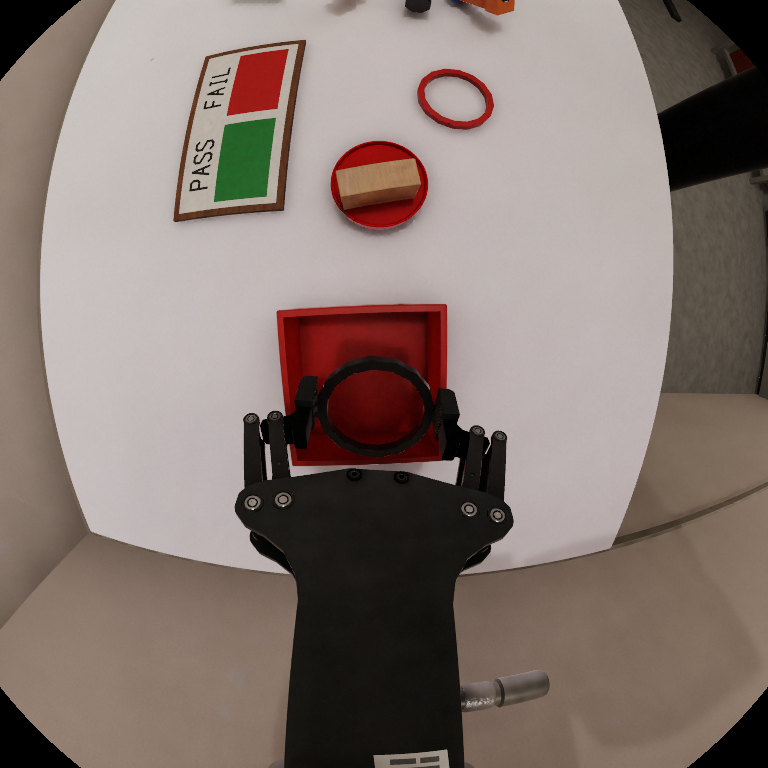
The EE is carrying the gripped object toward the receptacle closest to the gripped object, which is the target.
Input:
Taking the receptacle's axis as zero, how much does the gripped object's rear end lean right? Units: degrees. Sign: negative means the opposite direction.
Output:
-1
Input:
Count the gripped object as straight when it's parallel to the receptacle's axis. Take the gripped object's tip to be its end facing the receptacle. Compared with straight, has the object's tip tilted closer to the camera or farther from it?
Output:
Closer to the camera.
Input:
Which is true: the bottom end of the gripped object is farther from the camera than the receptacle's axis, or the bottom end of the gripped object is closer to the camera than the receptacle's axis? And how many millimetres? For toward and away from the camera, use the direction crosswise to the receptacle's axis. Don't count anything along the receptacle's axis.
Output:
Farther, 3.3 mm
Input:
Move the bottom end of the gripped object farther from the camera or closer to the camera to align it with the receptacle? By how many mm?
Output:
Closer, 3.3 mm
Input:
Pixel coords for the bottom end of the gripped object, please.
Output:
(375, 407)
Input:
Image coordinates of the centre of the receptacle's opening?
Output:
(364, 390)
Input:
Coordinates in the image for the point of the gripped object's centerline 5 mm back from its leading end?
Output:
(375, 413)
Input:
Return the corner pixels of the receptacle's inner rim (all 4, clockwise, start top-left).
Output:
(282, 316), (441, 310), (439, 456), (297, 461)
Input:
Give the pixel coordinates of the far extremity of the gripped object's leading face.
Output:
(375, 451)
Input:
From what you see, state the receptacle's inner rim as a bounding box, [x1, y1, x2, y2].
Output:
[282, 310, 441, 461]
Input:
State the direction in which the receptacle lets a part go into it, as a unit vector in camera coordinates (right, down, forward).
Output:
[-0.04, -0.24, 0.97]
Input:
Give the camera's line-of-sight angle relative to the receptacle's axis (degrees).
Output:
15°
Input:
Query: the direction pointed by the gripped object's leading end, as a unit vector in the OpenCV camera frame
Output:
[-0.01, -0.50, 0.87]
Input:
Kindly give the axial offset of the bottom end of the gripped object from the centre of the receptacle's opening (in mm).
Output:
19.7 mm
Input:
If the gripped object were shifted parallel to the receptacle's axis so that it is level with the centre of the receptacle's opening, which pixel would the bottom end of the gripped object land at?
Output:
(374, 396)
